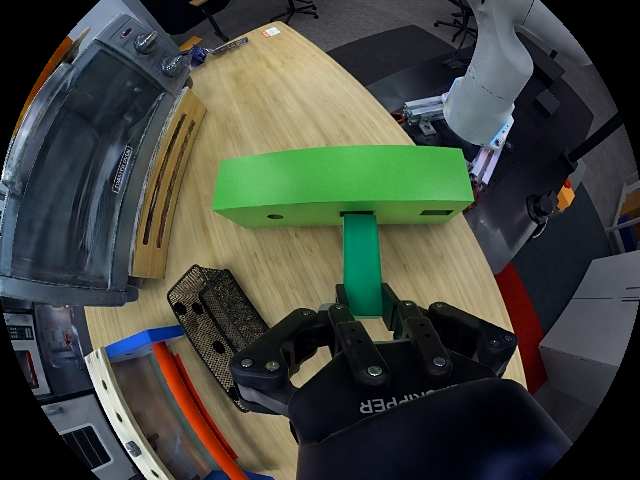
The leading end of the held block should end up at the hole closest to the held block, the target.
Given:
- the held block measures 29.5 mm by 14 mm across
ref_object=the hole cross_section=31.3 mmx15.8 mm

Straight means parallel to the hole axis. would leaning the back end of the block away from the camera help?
yes
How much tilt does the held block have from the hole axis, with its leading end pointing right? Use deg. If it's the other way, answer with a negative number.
-1
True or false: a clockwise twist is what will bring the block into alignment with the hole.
False
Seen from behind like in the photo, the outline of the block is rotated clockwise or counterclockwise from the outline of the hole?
clockwise
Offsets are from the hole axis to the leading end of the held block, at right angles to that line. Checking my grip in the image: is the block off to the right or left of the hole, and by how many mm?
Right, 2.4 mm
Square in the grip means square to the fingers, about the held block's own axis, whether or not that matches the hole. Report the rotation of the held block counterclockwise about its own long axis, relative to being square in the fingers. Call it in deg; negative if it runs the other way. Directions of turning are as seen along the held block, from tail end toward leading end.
2
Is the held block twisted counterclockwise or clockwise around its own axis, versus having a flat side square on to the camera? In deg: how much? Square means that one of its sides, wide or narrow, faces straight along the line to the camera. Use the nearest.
clockwise, 8°
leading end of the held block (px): (359, 218)
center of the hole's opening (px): (356, 213)
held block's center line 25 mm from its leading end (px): (360, 241)
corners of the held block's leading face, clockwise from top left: (343, 213), (376, 214), (373, 223), (342, 222)
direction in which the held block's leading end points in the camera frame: [0.05, -0.85, 0.52]
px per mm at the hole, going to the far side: 0.3
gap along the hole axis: 4.4 mm
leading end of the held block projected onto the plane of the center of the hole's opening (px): (359, 213)
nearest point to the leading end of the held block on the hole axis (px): (356, 218)
